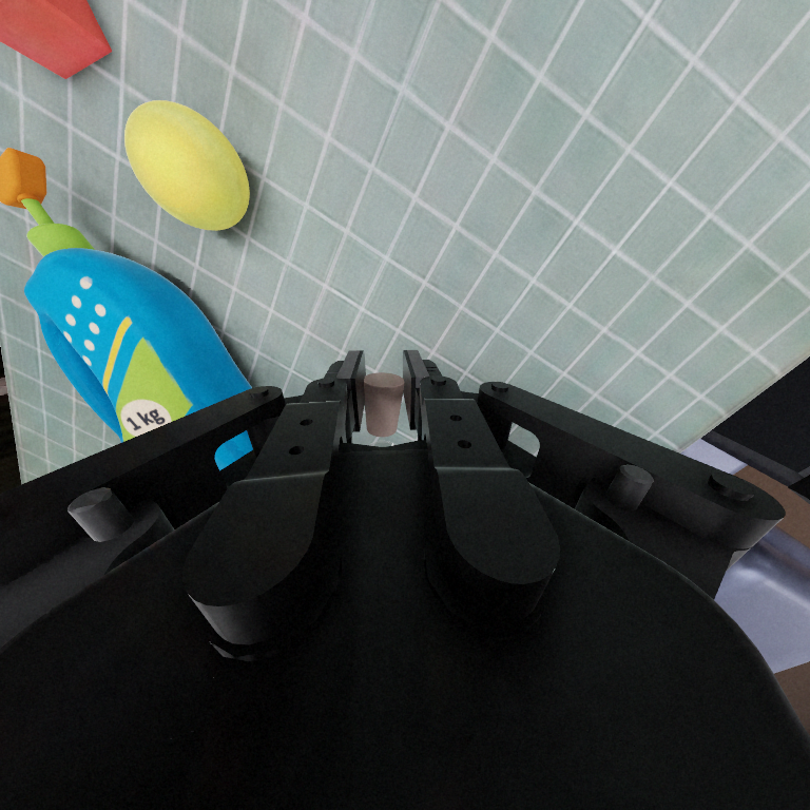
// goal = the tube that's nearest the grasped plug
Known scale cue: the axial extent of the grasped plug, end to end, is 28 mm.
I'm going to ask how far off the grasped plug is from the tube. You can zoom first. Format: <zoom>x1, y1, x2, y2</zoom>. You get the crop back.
<zoom>310, 340, 470, 500</zoom>
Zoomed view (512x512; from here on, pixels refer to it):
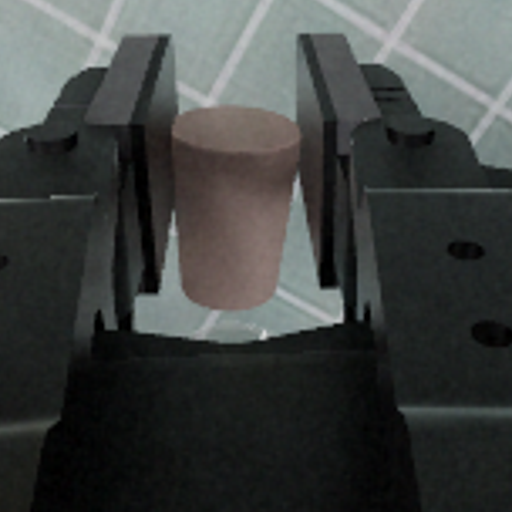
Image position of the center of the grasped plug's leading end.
[229, 286]
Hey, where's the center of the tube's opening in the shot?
[239, 351]
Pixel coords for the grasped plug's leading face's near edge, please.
[224, 313]
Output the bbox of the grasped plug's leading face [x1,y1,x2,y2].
[180, 262, 277, 313]
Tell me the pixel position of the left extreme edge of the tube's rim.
[192, 345]
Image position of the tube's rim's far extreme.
[243, 325]
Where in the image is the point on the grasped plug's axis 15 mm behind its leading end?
[232, 203]
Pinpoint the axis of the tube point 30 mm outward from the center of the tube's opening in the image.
[262, 198]
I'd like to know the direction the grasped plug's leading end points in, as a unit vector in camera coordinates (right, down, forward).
[-0.08, 0.90, 0.44]
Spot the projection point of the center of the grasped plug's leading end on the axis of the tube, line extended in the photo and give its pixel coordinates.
[251, 273]
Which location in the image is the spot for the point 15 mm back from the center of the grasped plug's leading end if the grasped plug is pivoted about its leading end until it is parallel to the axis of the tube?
[240, 203]
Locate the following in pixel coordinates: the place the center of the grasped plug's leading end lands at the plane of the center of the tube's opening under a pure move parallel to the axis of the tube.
[217, 367]
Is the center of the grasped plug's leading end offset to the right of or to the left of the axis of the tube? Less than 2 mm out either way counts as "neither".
left
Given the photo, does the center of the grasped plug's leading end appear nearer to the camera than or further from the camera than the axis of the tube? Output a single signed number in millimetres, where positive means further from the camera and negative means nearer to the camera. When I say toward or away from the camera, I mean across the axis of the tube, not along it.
-5.4
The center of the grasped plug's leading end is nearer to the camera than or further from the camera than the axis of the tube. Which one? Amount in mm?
5.4 mm nearer
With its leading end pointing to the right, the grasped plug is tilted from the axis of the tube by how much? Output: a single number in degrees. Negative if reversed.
+4.6
